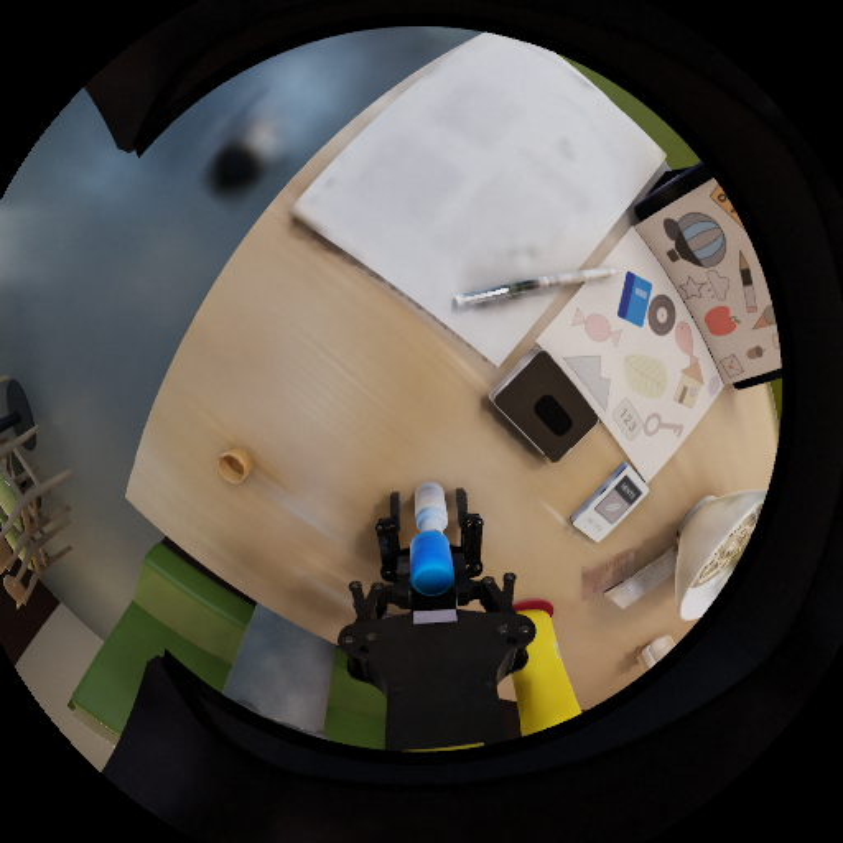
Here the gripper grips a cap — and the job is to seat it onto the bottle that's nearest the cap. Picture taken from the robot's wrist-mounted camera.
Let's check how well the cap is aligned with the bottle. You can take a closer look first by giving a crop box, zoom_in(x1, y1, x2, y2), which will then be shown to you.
zoom_in(330, 460, 500, 630)
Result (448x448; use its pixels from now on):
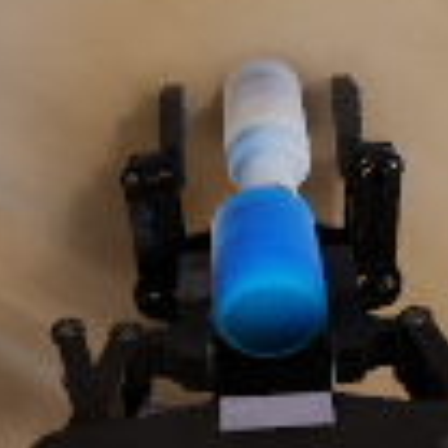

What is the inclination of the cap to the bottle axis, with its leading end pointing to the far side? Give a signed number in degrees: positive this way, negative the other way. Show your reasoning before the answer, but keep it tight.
Leading end at (262, 228)
30 mm back along its center line: (268, 300)
If it were straight, that would be at (268, 313)
The difference has a component of 12.2 px to the near side
At about 2.86 px/mm, that's 12.2 / 2.86 = 4.3 mm
Its rear end leans asin(4.3 / 30) = 8° that way, so its leading end points to the far side
=> 8

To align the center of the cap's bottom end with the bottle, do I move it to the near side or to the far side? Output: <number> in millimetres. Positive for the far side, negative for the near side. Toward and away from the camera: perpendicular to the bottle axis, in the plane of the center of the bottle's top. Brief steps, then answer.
Leading end at (262, 228), bottle at (271, 199)
Gap along the axis ≈ 29.6 mm
Pushed straight on, it lands at (258, 158)
Its miss has a component of 42.0 px to the near side
Scale that way ≈ 2.63 px/mm
Offset = 42.0 / 2.63 = 16.0 mm
=> 16.0
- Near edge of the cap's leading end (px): (259, 185)
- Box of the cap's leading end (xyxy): [212, 185, 313, 267]
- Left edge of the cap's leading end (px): (212, 231)
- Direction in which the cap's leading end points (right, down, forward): [-0.02, -0.21, 0.98]
